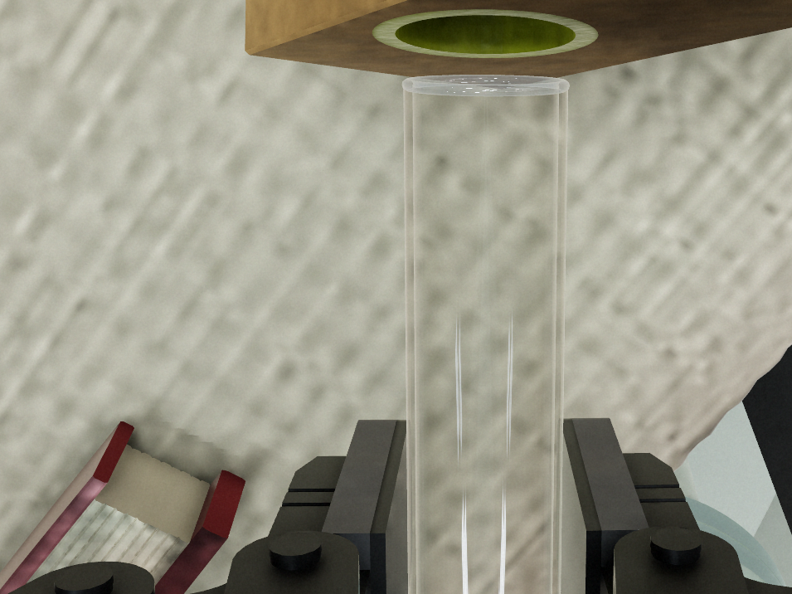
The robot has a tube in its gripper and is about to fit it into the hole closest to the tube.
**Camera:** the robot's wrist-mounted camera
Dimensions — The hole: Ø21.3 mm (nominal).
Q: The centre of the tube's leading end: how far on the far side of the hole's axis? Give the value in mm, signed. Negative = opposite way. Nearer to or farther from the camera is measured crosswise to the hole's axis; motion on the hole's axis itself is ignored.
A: 4.3
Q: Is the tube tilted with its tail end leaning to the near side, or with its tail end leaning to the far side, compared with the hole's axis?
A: Far side
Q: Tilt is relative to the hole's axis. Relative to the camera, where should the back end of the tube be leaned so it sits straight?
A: Toward the camera
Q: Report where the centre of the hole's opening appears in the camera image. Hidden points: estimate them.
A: (485, 36)
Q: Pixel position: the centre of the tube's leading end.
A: (486, 79)
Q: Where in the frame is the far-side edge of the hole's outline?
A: (485, 54)
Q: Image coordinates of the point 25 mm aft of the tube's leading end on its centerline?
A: (485, 279)
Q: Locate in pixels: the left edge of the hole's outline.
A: (395, 35)
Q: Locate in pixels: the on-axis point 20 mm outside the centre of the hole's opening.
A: (484, 204)
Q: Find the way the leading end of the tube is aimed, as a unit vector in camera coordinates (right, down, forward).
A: [0.01, -0.99, -0.17]
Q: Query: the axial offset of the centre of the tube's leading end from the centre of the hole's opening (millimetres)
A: 4.4
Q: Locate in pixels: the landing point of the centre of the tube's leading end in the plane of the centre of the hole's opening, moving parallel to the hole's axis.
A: (486, 43)
